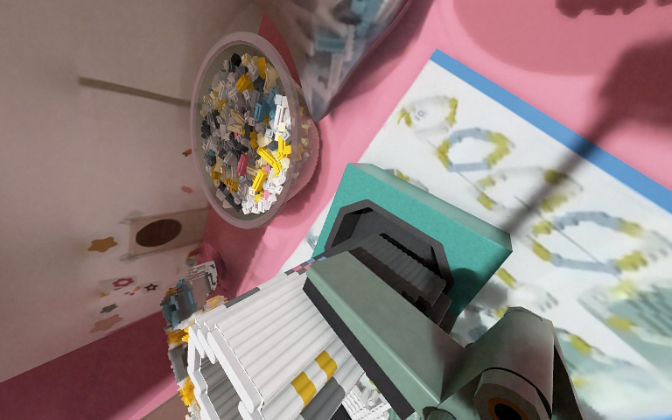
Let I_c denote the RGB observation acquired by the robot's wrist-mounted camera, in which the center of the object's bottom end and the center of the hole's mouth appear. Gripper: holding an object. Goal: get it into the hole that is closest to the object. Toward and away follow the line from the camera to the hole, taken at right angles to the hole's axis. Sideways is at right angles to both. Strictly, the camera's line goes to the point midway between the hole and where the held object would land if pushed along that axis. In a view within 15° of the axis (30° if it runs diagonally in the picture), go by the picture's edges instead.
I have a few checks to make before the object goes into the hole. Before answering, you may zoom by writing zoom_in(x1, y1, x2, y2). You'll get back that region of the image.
zoom_in(200, 70, 550, 420)
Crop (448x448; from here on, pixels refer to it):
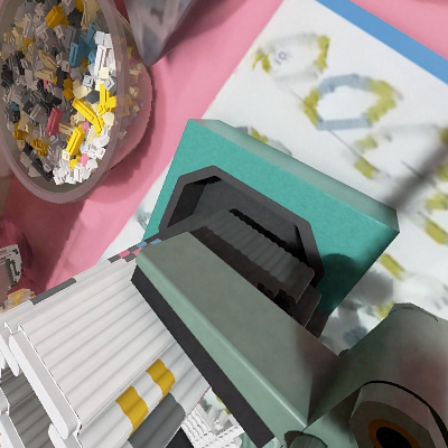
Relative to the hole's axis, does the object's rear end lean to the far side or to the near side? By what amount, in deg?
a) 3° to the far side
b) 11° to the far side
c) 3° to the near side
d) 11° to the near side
a
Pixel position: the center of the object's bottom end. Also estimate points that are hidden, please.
(238, 283)
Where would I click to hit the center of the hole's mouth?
(227, 246)
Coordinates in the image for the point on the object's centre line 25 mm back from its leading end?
(213, 308)
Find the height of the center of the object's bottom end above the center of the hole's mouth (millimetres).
12.2
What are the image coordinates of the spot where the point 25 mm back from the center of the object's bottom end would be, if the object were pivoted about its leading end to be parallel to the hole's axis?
(215, 307)
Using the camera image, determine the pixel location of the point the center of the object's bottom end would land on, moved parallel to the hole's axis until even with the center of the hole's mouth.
(247, 273)
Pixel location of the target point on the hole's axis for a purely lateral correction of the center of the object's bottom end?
(217, 254)
